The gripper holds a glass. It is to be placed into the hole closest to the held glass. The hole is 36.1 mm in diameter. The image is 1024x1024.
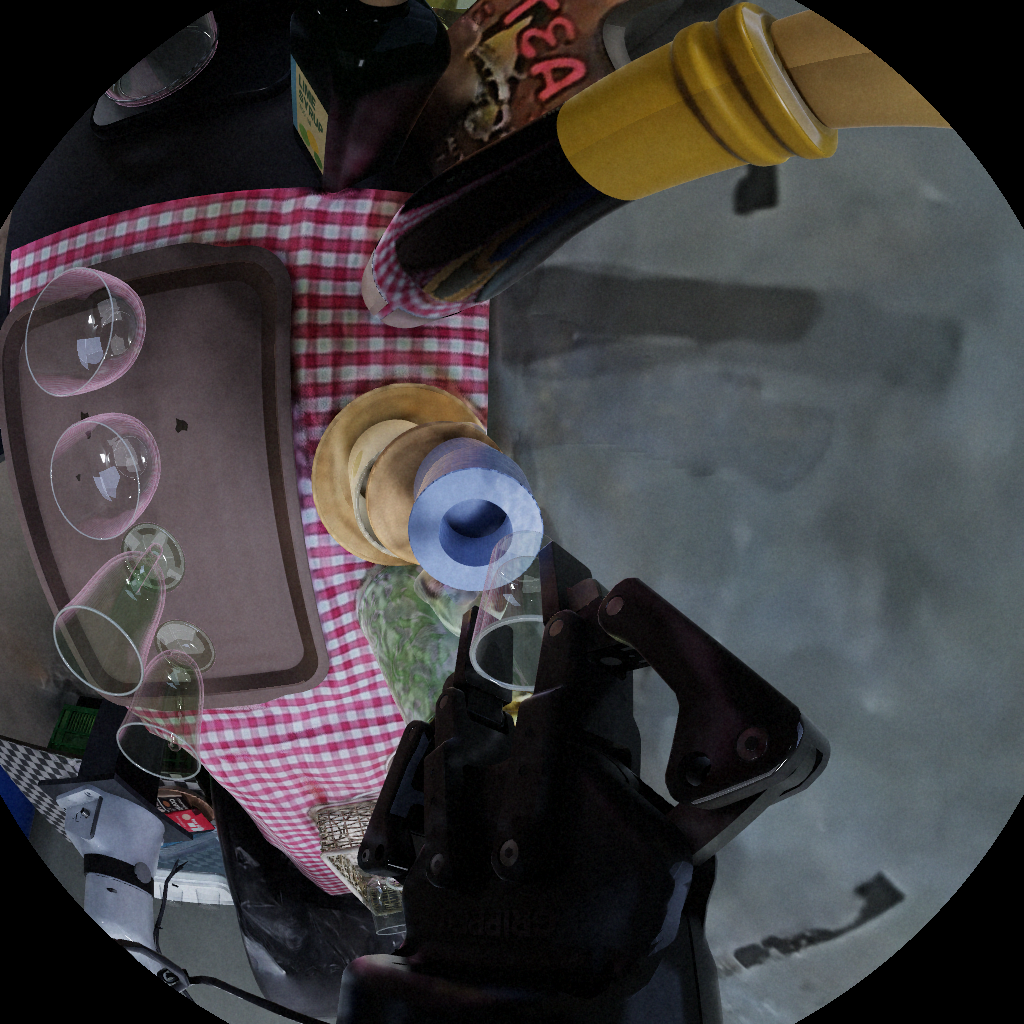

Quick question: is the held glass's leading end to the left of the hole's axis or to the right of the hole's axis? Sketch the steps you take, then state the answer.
Leading end at x=526, y=557, hole at x=475, y=534
Gap along the axis ≈ 24.1 mm
Pushed straight in, it lands at x=520, y=534
Its miss has a component of 44.0 px right
Scale that way ≈ 2.06 px/mm
Offset = 44.0 / 2.06 = 21.4 mm
Answer: Right
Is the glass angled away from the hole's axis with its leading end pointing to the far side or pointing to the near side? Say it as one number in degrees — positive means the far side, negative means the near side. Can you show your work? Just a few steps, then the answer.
Leading end at x=526, y=557
50 mm back along its center line: x=527, y=644
If it were straight, that would be at x=544, y=629
The difference has a component of 14.6 px to the far side
At about 2.26 px/mm, that's 14.6 / 2.26 = 6.5 mm
Its rear end leans asin(6.5 / 50) = 7° that way, so its leading end points to the near side
Answer: -7
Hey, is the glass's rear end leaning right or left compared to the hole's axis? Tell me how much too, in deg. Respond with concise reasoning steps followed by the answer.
Leading end at x=526, y=557
50 mm back along its center line: x=527, y=644
If it were straight, that would be at x=544, y=629
The difference has a component of 17.5 px left
At about 3.01 px/mm, that's 17.5 / 3.01 = 5.8 mm
Its rear end leans asin(5.8 / 50) = 7° that way, so its leading end points right
Answer: Left, 7 degrees
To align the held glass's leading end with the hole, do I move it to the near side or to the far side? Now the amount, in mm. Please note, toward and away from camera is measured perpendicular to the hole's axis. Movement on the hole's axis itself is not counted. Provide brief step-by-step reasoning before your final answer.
Leading end at x=526, y=557, hole at x=475, y=534
Gap along the axis ≈ 24.1 mm
Pushed straight in, it lands at x=520, y=534
Its miss has a component of 6.2 px to the far side
Scale that way ≈ 1.87 px/mm
Offset = 6.2 / 1.87 = 3.3 mm
Answer: Near side, 3.3 mm
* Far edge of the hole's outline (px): x=480, y=566
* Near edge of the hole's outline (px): x=470, y=499
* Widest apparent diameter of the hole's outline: 74 px
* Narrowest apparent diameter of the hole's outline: 67 px
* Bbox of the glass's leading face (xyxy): [491, 528, 560, 583]
